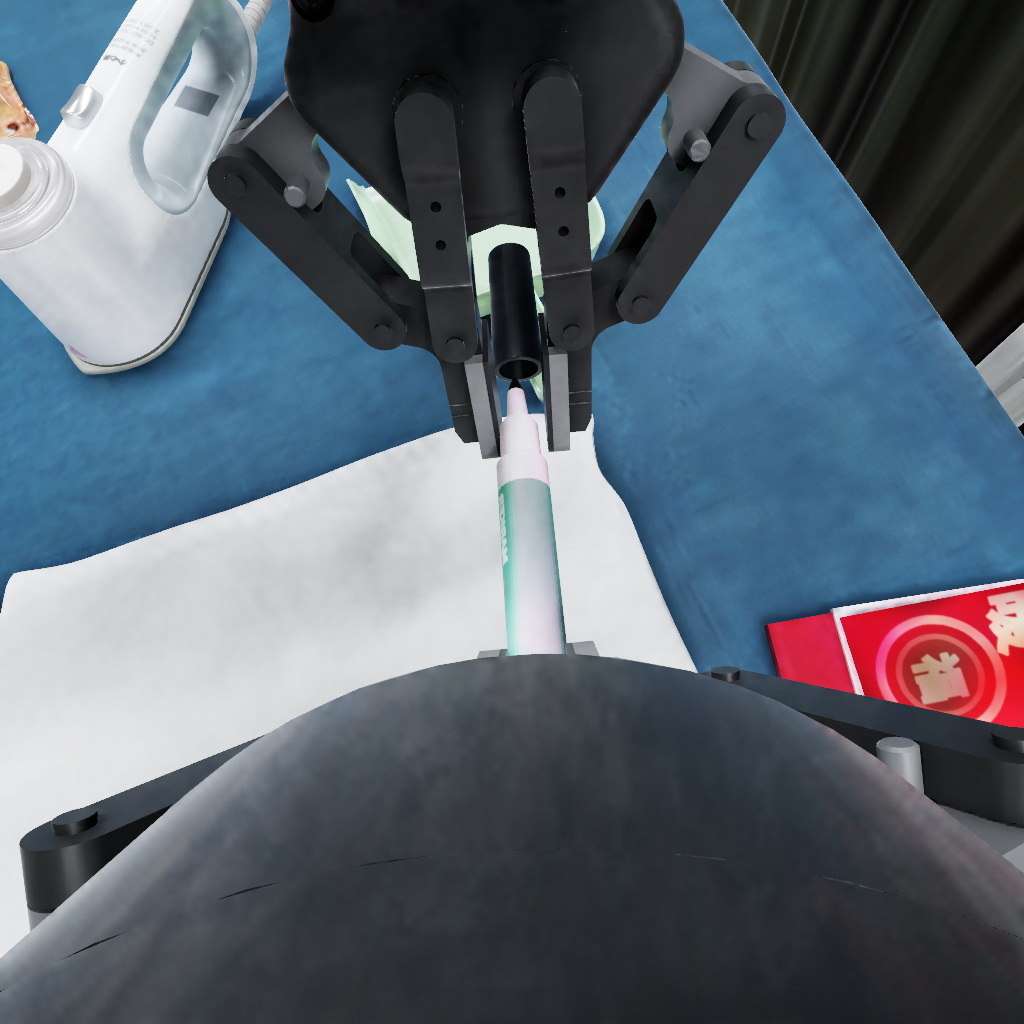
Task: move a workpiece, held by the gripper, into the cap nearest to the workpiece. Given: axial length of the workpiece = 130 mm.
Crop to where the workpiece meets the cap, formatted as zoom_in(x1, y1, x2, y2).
zoom_in(430, 330, 590, 490)
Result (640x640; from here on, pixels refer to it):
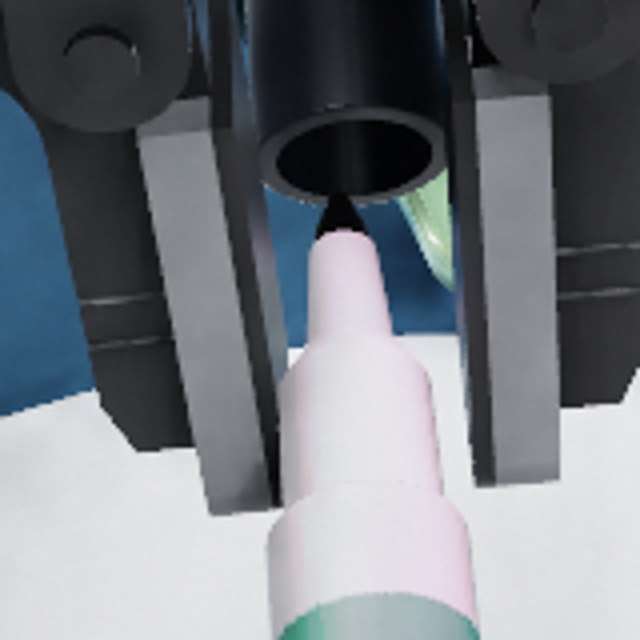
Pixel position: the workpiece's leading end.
(338, 197)
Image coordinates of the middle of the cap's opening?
(354, 159)
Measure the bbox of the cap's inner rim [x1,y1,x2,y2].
[276, 119, 432, 197]
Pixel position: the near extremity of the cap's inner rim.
(351, 119)
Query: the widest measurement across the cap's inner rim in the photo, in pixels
157
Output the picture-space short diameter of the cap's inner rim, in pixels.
77
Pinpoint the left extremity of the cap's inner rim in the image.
(276, 166)
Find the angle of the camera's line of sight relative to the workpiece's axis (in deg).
47
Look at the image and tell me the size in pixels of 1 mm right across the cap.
12.7
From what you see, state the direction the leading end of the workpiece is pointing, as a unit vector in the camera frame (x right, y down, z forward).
[-0.06, -0.83, 0.55]
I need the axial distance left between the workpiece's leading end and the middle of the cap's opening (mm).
3.0
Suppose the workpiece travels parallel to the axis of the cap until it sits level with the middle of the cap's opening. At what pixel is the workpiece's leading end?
(335, 163)
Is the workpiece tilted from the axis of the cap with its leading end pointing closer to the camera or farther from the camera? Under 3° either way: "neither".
Farther
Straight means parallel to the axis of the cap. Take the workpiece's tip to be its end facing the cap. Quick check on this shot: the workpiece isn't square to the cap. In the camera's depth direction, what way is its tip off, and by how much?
Away from the camera, 15°
